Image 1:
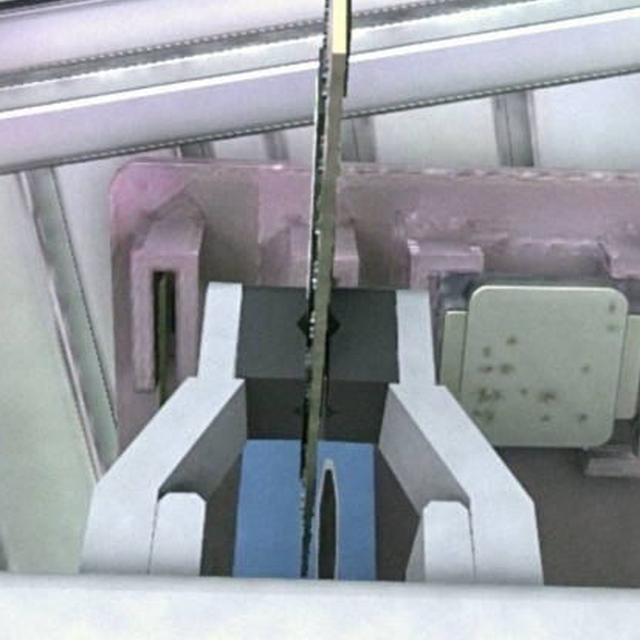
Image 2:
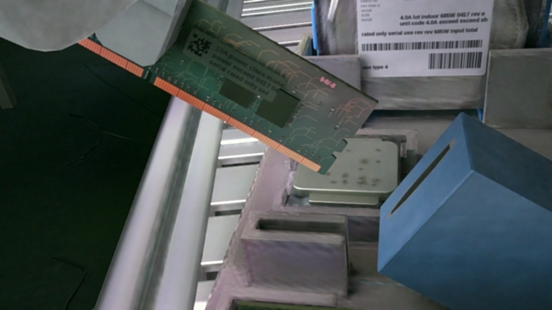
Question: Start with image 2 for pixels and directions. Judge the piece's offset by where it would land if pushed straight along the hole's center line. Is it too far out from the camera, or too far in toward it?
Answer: Too far in toward the camera, 6.6 mm.

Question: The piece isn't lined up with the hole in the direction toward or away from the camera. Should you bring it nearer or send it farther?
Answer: Farther

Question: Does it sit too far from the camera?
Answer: No.
